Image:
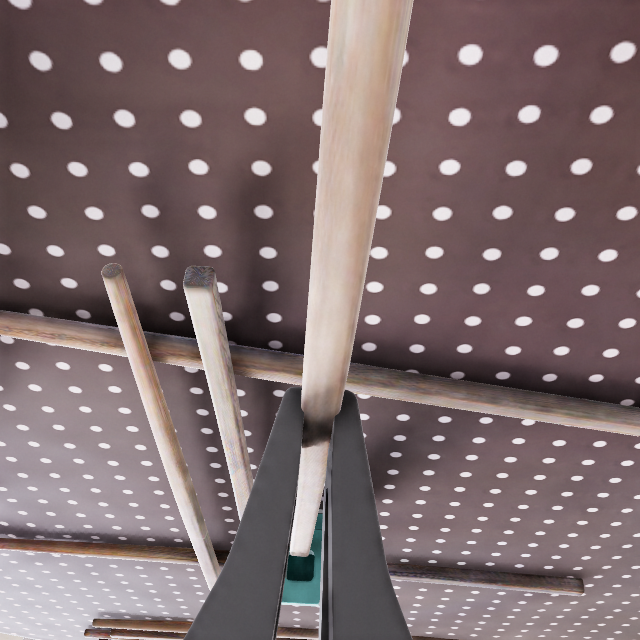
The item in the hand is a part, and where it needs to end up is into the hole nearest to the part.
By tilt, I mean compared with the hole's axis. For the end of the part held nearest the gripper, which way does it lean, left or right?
right

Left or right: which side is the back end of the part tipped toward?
Right

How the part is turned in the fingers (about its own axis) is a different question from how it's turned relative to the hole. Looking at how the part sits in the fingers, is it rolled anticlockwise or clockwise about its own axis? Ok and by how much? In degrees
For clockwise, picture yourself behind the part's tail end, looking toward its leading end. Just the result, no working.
0°

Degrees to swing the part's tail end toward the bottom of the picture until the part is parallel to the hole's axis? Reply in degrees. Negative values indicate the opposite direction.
5

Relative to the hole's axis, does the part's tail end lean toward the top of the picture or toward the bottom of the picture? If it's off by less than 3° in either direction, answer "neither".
up

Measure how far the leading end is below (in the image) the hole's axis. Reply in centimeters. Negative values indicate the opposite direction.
-0.57

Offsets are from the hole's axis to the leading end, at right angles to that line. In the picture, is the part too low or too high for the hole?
It's too high in the picture.

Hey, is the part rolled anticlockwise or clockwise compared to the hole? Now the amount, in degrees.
2° clockwise

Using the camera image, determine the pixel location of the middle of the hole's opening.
x=299, y=564

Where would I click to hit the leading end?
x=299, y=546

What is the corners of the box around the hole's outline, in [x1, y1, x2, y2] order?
[283, 548, 315, 581]

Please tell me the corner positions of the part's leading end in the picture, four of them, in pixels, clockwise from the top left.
x=291, y=536, x=310, y=537, x=308, y=557, x=289, y=555

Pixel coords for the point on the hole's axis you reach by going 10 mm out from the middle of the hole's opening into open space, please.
x=298, y=562

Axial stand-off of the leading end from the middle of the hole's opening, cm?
Can't tell exactly when looking along the axis: roughly 0.00 to 1.00 cm. A look from the side would settle it.

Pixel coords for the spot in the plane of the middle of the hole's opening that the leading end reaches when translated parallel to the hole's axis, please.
x=300, y=547
